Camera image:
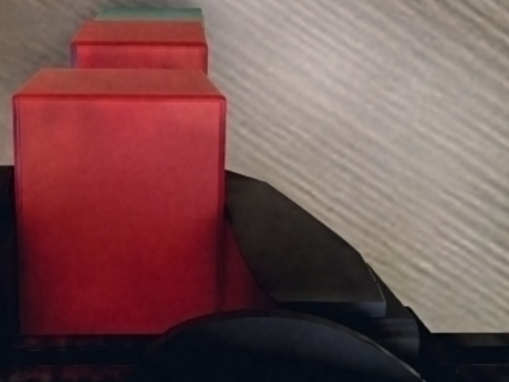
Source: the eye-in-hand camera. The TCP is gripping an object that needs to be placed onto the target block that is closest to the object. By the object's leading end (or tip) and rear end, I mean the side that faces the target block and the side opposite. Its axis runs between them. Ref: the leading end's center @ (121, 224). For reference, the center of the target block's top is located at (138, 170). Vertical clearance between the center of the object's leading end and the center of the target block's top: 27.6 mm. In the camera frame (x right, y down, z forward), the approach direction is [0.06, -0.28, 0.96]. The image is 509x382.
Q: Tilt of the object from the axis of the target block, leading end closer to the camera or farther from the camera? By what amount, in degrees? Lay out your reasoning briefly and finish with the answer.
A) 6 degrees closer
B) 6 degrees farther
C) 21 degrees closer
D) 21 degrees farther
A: Leading end at (121, 224)
30 mm back along its center line: (120, 298)
If it were straight, that would be at (106, 317)
The difference has a component of 19.9 px closer to the camera
At about 5.99 px/mm, that's 19.9 / 5.99 = 3.3 mm
Its rear end leans asin(3.3 / 30) = 6° that way, so its leading end points farther from the camera
Answer: B
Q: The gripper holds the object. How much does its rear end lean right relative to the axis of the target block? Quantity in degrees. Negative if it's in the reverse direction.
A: 3
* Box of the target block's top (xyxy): [68, 43, 208, 285]
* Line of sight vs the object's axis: 21 degrees
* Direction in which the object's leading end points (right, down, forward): [-0.01, -0.18, 0.98]
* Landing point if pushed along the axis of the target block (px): (130, 170)
